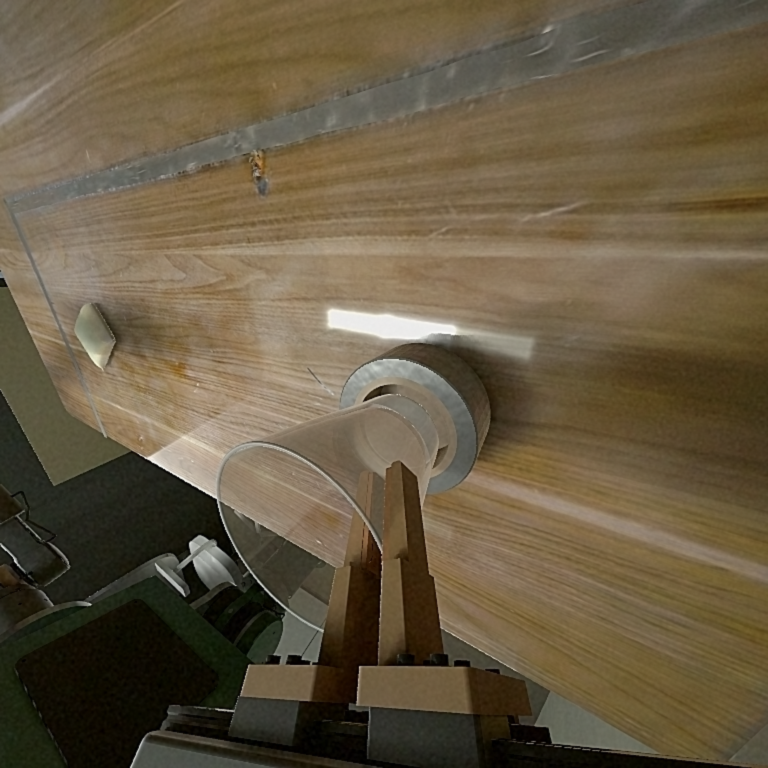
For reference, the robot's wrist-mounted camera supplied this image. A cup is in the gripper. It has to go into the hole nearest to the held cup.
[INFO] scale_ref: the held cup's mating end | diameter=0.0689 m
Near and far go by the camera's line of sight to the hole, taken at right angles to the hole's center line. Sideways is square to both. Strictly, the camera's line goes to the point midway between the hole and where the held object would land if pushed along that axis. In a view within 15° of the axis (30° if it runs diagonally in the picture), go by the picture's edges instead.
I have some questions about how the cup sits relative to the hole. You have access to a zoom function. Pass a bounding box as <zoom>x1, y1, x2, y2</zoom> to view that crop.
<zoom>330, 260, 650, 580</zoom>
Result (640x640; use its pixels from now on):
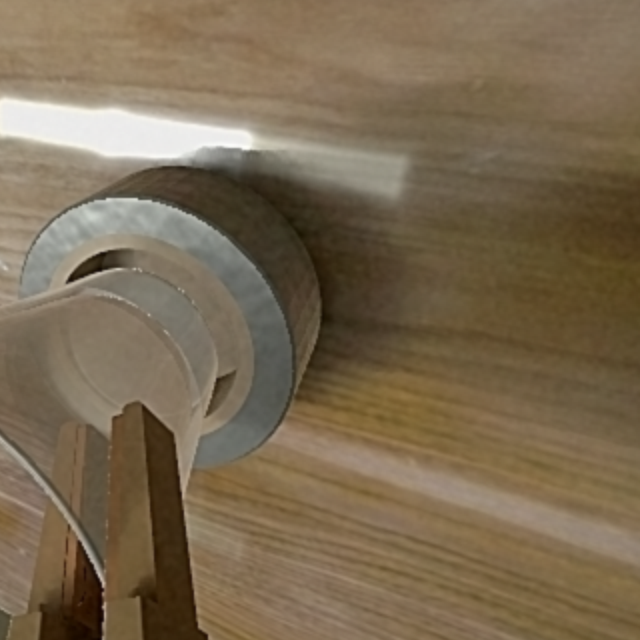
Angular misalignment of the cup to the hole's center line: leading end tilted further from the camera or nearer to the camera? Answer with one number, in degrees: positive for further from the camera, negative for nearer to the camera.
+3
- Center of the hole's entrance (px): (141, 341)
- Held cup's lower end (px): (138, 345)
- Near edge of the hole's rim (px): (198, 278)
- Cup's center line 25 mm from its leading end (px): (105, 379)
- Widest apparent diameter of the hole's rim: 200 px
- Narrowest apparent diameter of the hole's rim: 153 px
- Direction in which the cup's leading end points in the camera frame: [0.46, -0.30, 0.84]
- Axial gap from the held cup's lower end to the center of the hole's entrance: 3.3 mm
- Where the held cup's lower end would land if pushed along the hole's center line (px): (142, 341)
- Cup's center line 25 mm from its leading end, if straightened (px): (103, 382)
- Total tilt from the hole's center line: 3 deg
